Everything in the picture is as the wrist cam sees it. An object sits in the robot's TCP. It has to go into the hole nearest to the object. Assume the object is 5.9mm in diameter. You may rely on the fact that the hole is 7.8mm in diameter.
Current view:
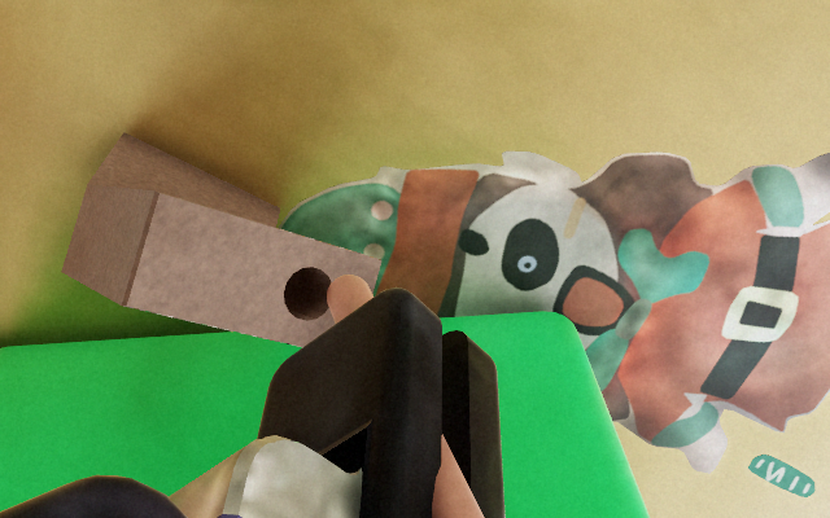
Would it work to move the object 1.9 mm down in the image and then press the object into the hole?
Not yet. Swing the object's back end 20.3° up in the image and 10.1° away from the camera, pivoting on its leading end. Then make that move, and guide it straight in.

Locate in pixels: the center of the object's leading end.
(345, 289)

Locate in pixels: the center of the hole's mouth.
(309, 293)

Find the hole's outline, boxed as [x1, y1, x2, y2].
[283, 266, 333, 320]

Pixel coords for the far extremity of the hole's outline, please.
(332, 300)

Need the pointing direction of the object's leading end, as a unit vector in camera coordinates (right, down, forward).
[-0.25, -0.37, 0.89]

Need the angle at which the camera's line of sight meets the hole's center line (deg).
25.5

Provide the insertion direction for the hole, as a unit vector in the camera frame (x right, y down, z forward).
[-0.51, -0.09, 0.85]

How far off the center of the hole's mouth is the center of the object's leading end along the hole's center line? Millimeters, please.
10.9 mm

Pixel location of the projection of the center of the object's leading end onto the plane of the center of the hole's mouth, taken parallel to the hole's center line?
(312, 281)

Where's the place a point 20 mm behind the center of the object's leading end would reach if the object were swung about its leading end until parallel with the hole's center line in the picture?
(422, 310)

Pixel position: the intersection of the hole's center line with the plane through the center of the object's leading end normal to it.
(342, 303)
